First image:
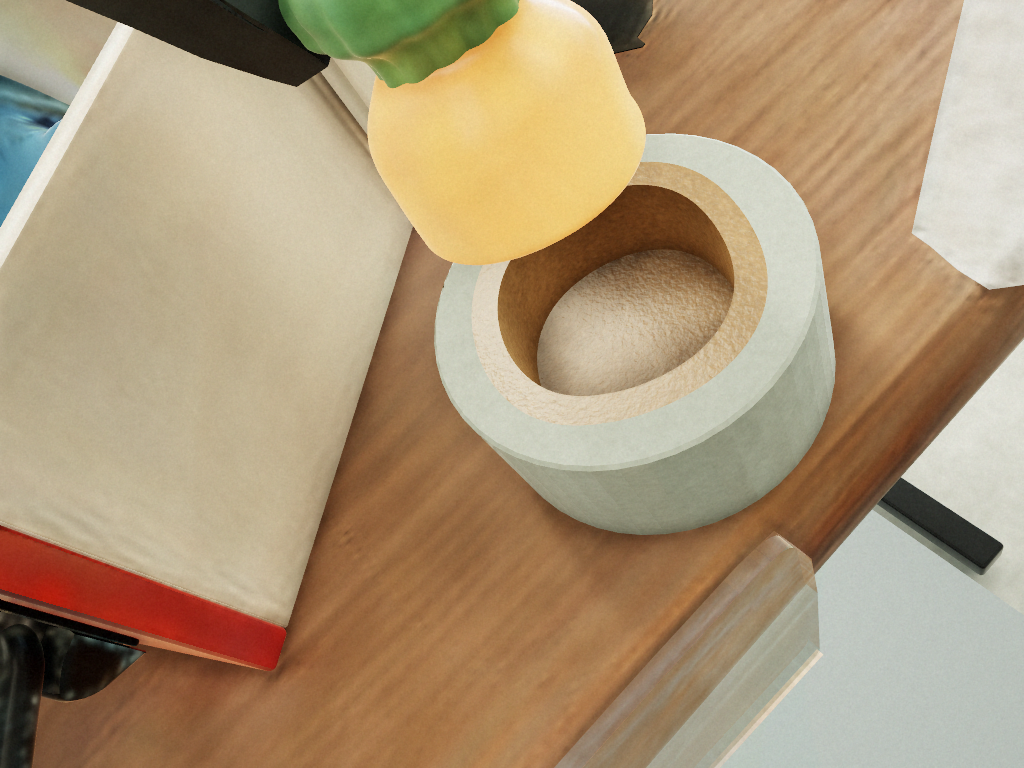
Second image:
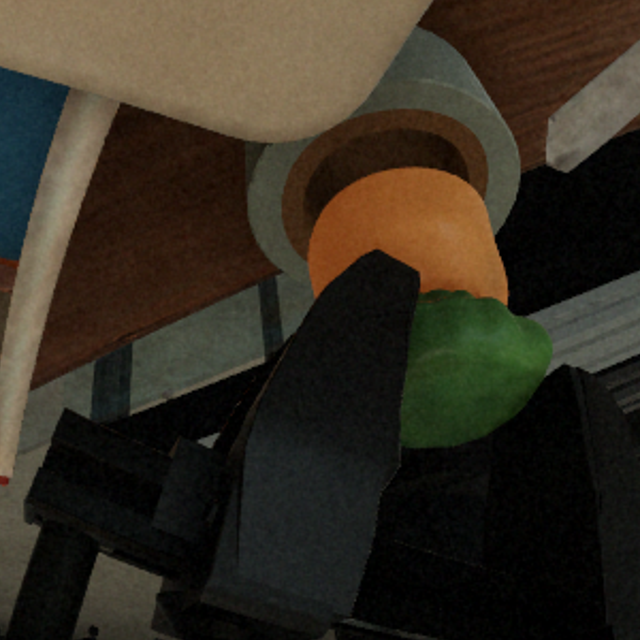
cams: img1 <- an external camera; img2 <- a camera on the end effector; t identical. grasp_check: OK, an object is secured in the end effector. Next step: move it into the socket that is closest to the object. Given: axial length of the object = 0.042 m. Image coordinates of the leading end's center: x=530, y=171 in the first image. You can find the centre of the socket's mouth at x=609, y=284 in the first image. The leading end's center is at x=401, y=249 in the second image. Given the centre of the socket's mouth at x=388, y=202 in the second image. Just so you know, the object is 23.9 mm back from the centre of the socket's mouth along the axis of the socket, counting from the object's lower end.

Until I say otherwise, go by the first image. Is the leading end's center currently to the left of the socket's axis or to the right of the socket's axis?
Left
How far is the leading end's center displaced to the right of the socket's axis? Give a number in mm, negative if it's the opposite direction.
-2
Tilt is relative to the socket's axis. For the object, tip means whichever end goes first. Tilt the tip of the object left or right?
Left
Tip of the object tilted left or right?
Right
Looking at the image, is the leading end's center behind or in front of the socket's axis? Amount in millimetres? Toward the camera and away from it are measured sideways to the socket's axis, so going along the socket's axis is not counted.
Behind, 8 mm
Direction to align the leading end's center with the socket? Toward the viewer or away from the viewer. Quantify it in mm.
Toward, 8 mm
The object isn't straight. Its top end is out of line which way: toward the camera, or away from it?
away
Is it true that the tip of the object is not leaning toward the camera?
No
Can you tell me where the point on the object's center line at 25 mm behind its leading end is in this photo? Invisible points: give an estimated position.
x=446, y=29
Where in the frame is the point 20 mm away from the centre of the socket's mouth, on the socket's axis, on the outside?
x=571, y=210
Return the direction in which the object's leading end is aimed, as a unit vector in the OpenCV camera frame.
[0.45, 0.56, 0.69]
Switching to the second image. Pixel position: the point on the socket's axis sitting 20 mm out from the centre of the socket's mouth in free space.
x=407, y=260
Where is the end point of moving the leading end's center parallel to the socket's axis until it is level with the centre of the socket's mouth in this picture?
x=379, y=178
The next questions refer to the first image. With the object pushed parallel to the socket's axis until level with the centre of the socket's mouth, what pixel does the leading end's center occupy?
x=580, y=262
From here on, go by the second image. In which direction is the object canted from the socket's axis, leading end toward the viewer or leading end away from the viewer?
Away
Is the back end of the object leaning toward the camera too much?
Yes
